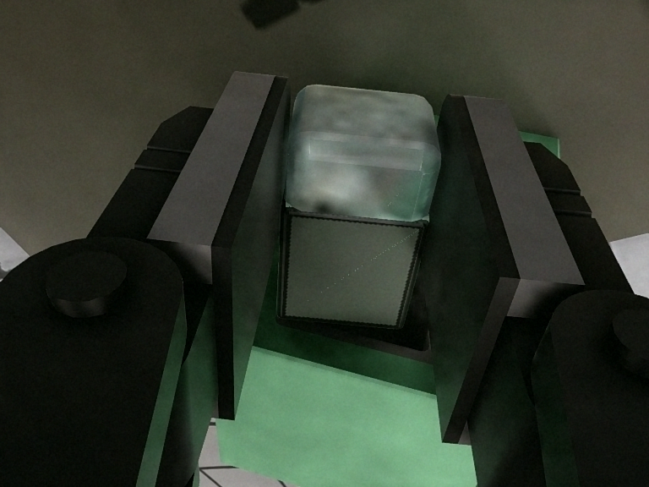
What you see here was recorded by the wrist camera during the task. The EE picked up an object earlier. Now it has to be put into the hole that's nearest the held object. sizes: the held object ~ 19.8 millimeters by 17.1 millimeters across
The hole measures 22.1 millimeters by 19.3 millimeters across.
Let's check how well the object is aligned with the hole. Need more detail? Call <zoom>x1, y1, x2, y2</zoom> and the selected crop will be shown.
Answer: <zoom>120, 60, 490, 430</zoom>
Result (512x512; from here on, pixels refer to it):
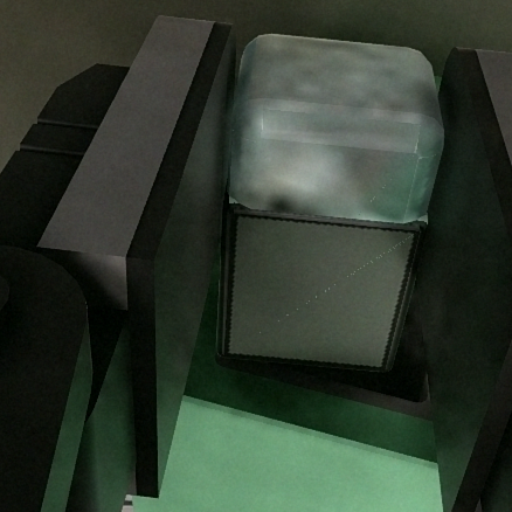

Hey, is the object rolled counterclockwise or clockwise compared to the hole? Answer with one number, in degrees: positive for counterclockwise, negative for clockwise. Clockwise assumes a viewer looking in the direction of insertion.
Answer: 13.3

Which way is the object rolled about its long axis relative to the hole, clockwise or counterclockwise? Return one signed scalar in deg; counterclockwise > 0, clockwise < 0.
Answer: 13.3

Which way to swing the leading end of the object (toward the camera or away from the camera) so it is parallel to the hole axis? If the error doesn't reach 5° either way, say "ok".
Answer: ok

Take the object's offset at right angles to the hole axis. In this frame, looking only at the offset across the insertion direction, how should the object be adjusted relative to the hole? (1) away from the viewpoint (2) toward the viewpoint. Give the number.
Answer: 1

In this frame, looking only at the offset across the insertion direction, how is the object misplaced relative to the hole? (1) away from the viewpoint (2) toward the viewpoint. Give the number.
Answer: 2

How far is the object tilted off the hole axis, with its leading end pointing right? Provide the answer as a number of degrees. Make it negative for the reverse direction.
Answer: -1.4

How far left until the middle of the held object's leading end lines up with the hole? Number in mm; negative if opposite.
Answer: -5

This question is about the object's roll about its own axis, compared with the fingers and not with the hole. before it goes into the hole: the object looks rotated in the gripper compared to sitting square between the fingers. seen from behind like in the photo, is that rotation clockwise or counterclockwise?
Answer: counterclockwise

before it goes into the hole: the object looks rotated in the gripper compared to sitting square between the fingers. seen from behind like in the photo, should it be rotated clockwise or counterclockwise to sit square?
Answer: clockwise

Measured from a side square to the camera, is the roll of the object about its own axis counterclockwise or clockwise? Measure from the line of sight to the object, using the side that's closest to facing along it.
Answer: counterclockwise

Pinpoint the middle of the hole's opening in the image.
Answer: [347, 320]

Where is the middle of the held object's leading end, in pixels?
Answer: [305, 315]

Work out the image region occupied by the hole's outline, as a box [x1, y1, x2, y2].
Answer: [236, 249, 448, 404]

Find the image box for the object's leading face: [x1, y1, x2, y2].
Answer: [214, 260, 392, 377]

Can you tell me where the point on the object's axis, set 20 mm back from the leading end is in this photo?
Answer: [325, 178]

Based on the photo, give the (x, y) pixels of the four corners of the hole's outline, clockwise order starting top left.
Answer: [282, 249], [448, 288], [426, 404], [236, 355]

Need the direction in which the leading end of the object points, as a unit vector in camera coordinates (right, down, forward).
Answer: [-0.09, 0.75, 0.66]

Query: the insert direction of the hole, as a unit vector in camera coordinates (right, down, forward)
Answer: [-0.06, 0.74, 0.67]

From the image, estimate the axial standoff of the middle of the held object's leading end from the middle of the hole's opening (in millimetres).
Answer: 2

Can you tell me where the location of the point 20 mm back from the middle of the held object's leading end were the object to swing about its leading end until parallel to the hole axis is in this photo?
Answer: [320, 180]

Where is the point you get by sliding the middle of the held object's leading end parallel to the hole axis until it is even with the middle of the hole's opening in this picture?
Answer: [304, 326]
